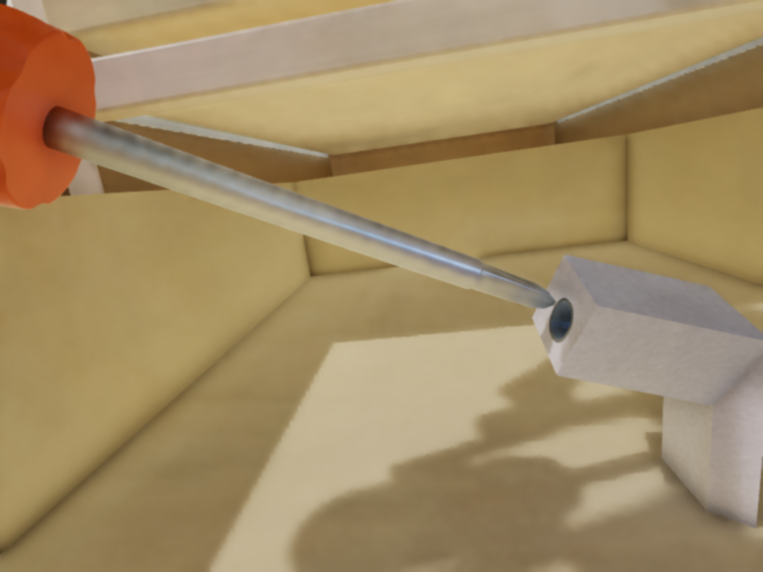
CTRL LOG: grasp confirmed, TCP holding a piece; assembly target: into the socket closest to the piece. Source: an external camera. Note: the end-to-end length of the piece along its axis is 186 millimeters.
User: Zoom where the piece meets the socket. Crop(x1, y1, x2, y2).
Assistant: crop(460, 220, 660, 420)
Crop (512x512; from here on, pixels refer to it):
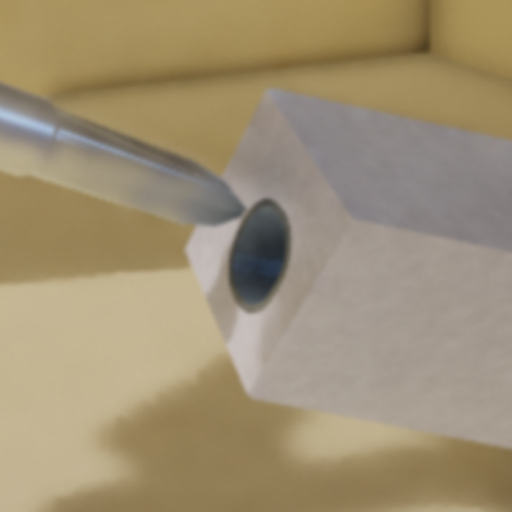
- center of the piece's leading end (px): (241, 210)
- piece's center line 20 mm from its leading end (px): (49, 143)
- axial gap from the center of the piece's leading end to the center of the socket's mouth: 1.3 mm
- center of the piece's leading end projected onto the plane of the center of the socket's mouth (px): (255, 213)
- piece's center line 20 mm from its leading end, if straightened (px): (23, 165)

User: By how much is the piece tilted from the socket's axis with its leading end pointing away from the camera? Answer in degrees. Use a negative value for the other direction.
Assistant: 12

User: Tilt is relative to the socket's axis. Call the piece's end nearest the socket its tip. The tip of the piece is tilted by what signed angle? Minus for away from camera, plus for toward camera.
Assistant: -12°

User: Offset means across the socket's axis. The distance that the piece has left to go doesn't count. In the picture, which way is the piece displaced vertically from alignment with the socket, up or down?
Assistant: Up

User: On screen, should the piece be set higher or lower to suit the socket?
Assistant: lower

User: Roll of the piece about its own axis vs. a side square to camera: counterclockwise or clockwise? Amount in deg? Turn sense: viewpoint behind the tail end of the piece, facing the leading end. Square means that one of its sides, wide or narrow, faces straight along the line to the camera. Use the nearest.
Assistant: clockwise, 23°

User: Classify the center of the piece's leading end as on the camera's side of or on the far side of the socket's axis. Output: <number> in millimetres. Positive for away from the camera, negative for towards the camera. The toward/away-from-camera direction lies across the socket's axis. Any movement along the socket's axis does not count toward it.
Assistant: 2.0

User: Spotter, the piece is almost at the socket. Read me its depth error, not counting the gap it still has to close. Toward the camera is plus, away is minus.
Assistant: -2.0 mm

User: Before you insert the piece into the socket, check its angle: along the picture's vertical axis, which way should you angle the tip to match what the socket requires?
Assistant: Up

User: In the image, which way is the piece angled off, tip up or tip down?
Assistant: Tip down
